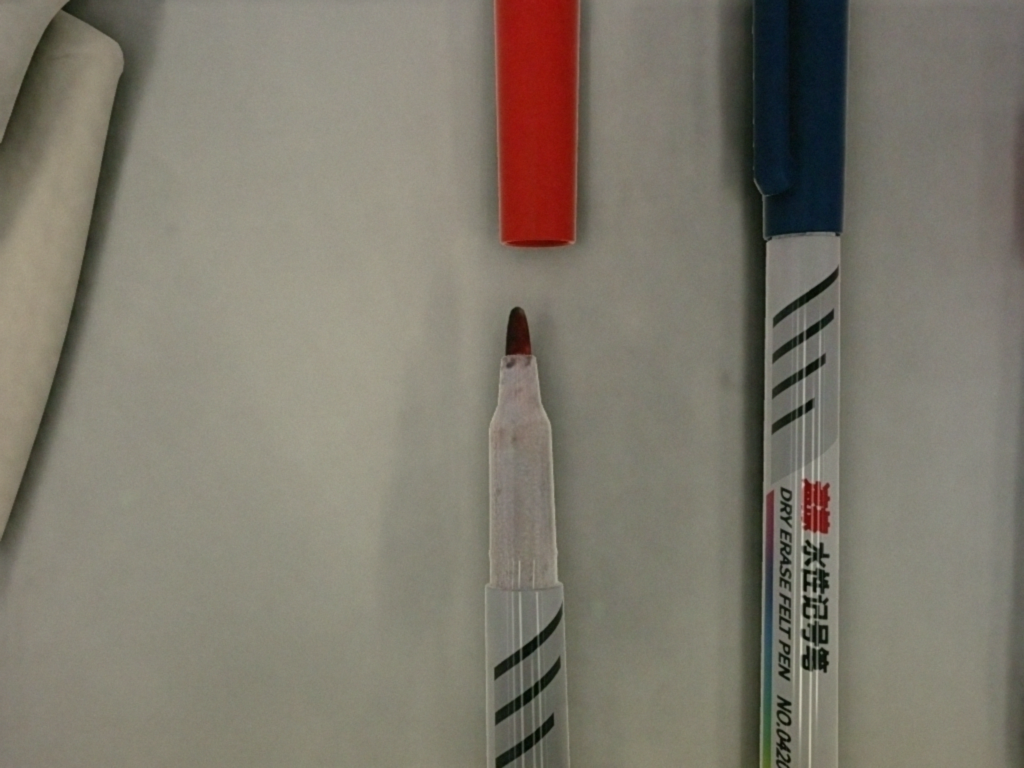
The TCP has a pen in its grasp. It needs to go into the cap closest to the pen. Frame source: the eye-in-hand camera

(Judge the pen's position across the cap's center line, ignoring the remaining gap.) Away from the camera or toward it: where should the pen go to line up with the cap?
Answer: Away from it

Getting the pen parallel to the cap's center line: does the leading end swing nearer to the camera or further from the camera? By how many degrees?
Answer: Nearer, 12.4°

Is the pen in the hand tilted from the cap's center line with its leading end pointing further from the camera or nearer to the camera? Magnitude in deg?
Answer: Further, 12.4°

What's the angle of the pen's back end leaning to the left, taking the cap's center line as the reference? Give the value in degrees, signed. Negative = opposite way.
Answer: -1.2

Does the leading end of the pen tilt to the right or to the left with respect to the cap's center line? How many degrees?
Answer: Left, 1.2°
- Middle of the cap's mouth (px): (537, 243)
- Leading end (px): (517, 307)
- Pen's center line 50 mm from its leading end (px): (526, 696)
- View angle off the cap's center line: 83.7°
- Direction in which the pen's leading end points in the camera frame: [-0.02, -0.99, 0.13]
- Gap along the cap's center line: 9.3 mm
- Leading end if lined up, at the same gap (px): (538, 308)
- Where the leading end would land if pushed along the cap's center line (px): (516, 237)
